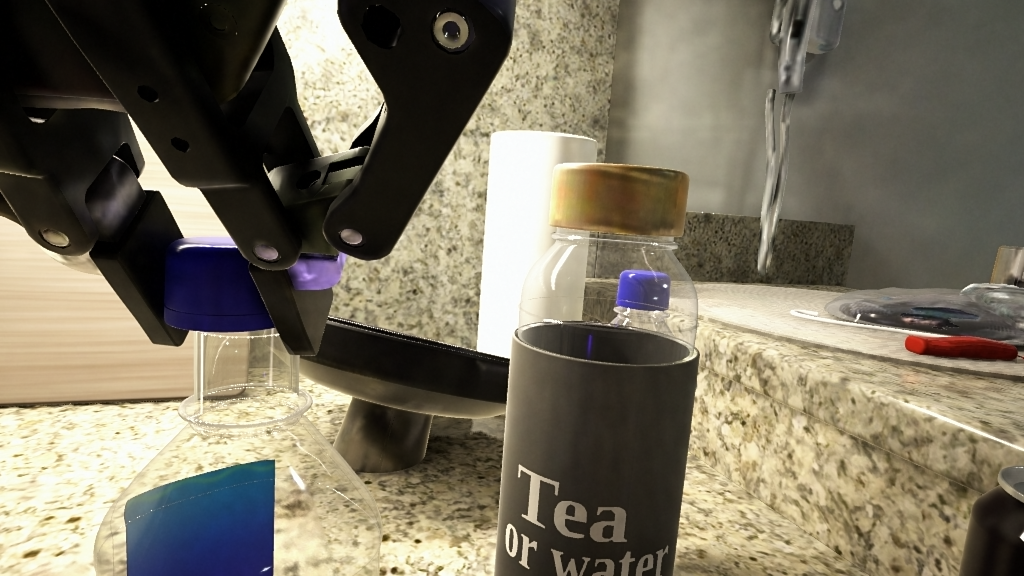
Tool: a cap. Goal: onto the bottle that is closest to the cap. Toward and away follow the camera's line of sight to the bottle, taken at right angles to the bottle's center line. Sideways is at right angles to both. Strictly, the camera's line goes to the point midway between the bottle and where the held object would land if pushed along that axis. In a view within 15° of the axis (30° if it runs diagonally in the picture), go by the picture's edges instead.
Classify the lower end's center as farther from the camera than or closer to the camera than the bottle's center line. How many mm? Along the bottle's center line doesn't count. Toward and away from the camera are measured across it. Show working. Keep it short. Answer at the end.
Lower end at (232, 318), bottle at (248, 326)
Gap along the axis ≈ 2.3 mm
Pushed straight on, it lands at (232, 327)
Its miss has a component of 0.6 px closer to the camera
Scale that way ≈ 0.86 px/mm
Offset = 0.6 / 0.86 = 0.7 mm
=> closer, 0.7 mm

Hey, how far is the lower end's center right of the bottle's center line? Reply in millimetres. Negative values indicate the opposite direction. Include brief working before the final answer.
Lower end at (232, 318), bottle at (248, 326)
Gap along the axis ≈ 2.3 mm
Pushed straight on, it lands at (232, 327)
Its miss has a component of 16.3 px left
Scale that way ≈ 4.27 px/mm
Offset = 16.3 / 4.27 = 3.8 mm
=> -3.8

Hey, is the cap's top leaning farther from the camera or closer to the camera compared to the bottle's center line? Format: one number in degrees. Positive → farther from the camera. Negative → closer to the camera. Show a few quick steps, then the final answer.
If it were straight, the cap would be seen about 78° from end-on
It's seen about 77° from end-on
Its top leans 78 - 77 = 1° closer to the camera, so its lower end points farther from the camera
=> -1

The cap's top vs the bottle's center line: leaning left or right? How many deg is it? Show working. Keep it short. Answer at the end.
Lower end at (232, 318)
10 mm back along its center line: (232, 280)
If it were straight, that would be at (232, 280)
The difference has a component of 0.1 px left
At about 4.38 px/mm, that's 0.1 / 4.38 = 0.0 mm
Its top leans asin(0.0 / 10) = 0° that way
=> 0°
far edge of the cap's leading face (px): (233, 307)
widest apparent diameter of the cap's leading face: 130 px
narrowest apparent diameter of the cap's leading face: 26 px
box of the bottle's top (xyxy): [193, 316, 300, 338]
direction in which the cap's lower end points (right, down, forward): [-0.07, 0.99, 0.15]
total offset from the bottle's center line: 3.9 mm
